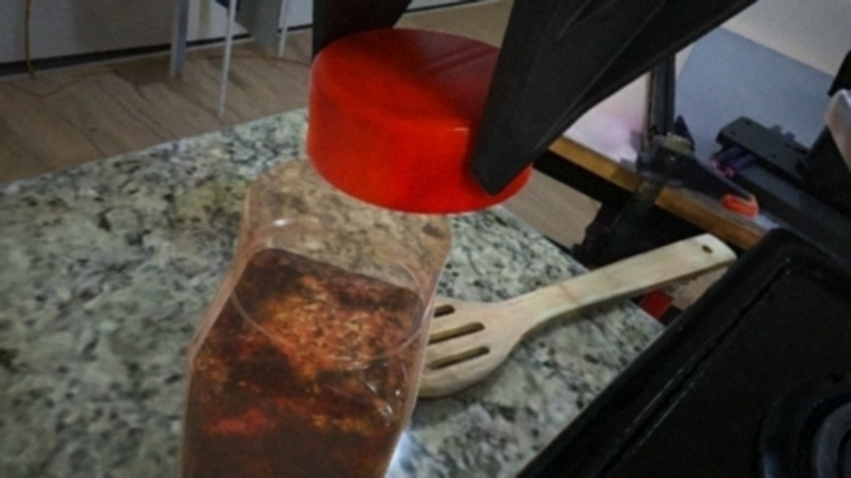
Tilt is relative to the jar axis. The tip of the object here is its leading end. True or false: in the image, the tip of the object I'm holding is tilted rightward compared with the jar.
True
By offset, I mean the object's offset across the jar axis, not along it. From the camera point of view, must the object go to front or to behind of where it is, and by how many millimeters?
To front, 19 mm
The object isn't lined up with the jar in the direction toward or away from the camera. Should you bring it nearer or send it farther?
Nearer
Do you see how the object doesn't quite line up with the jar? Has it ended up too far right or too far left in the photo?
It's ended up too far right.
